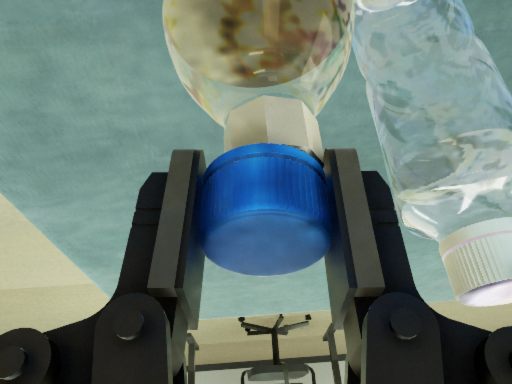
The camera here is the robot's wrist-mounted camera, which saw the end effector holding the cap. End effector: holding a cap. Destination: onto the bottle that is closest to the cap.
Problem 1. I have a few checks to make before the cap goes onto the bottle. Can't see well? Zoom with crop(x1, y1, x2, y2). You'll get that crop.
crop(160, 100, 380, 320)
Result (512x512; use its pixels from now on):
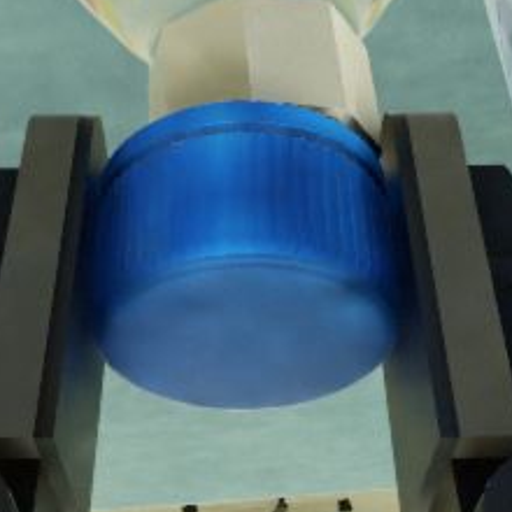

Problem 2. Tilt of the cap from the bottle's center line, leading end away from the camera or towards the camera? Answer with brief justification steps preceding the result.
Leading end at x=242, y=199
10 mm back along its center line: x=244, y=277
If it were straight, that would be at x=249, y=283
The difference has a component of 5.5 px towards the camera
At about 4.56 px/mm, that's 5.5 / 4.56 = 1.2 mm
Its rear end leans asin(1.2 / 10) = 7° that way, so its leading end points away from the camera
Final answer: away

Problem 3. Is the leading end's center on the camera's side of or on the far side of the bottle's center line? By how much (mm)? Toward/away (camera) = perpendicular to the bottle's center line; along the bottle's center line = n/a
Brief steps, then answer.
Leading end at x=242, y=199, bottle at x=267, y=171
Gap along the axis ≈ 2.5 mm
Pushed straight on, it lands at x=240, y=180
Its miss has a component of 5.7 px away from the camera
Scale that way ≈ 5.11 px/mm
Offset = 5.7 / 5.11 = 1.1 mm
Final answer: 1.1 mm to the far side

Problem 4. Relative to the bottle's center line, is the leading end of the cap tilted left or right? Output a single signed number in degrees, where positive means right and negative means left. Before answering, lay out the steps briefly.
Leading end at x=242, y=199
10 mm back along its center line: x=244, y=277
If it were straight, that would be at x=249, y=283
The difference has a component of 5.0 px left
At about 9.89 px/mm, that's 5.0 / 9.89 = 0.5 mm
Its rear end leans asin(0.5 / 10) = 3° that way, so its leading end points right
Final answer: 3
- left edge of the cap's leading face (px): x=100, y=208
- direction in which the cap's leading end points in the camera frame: [-0.01, -0.79, 0.62]
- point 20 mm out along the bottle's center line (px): x=286, y=343
